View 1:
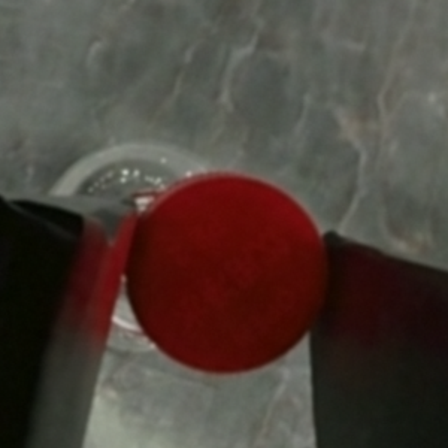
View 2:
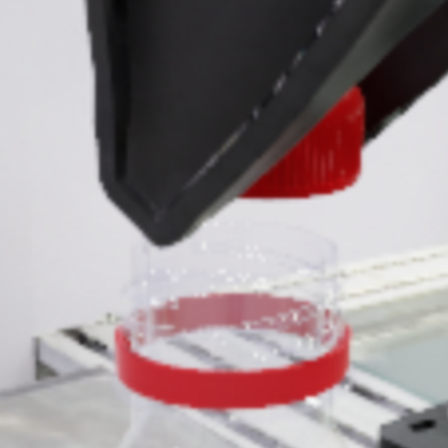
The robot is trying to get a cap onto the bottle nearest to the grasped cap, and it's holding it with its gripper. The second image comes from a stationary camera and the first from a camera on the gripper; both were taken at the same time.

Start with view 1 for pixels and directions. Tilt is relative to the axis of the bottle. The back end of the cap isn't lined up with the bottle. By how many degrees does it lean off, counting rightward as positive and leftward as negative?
-2°

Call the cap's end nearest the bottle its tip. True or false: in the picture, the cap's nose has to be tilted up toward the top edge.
False

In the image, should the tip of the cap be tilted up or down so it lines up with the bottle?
down

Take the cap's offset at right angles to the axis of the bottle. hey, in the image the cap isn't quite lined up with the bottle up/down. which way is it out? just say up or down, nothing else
up

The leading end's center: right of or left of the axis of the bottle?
Right

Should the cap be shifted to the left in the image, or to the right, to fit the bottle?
It should be shifted to the left.
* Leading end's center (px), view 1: (219, 266)
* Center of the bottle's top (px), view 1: (160, 276)
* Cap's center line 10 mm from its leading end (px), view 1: (229, 278)
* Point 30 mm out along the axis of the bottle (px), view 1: (178, 309)
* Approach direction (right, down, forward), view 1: [-0.15, 0.17, 0.97]
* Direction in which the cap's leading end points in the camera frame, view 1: [-0.11, 0.12, 0.99]
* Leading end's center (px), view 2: (246, 164)
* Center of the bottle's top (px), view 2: (237, 247)
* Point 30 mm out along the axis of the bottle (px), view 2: (241, 1)
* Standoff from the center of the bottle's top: 8.4 mm
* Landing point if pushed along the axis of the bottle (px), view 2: (245, 227)
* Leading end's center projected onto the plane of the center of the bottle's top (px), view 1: (211, 260)
